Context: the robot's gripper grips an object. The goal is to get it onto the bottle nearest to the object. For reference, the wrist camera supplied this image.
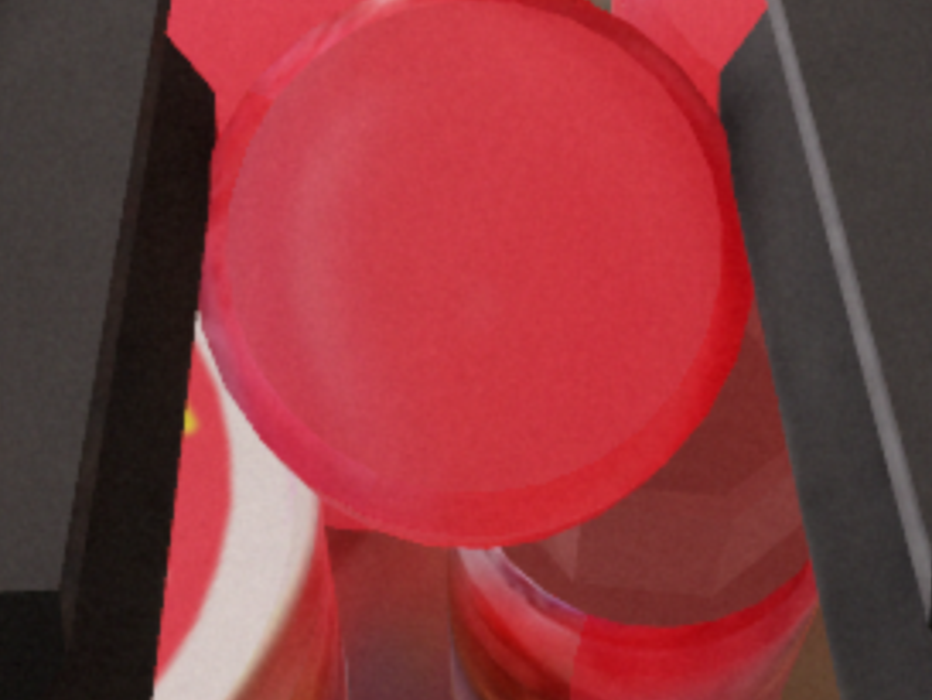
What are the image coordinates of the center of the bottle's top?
(671, 341)
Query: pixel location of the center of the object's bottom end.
(472, 291)
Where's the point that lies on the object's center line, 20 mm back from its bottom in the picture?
(474, 239)
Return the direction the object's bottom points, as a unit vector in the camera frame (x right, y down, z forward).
[0.00, 0.24, 0.97]
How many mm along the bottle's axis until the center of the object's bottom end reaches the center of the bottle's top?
15 mm
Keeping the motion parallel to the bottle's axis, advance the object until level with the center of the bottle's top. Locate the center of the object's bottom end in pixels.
(472, 379)
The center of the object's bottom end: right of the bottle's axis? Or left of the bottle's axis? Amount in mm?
Left, 12 mm
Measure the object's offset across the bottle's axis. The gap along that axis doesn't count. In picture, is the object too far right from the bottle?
No
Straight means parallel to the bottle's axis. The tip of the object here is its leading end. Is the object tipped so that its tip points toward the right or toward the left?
Its tip points toward the left.
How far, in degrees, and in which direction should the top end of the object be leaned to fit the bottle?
2° to the left
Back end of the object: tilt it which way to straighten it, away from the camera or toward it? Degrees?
Away from the camera, 14°
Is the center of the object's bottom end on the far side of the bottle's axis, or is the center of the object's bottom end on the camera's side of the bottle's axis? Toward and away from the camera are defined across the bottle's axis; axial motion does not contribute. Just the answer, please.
Camera's side
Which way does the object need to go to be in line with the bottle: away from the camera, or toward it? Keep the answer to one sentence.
It needs to go away from the camera.
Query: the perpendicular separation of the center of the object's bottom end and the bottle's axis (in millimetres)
13 mm
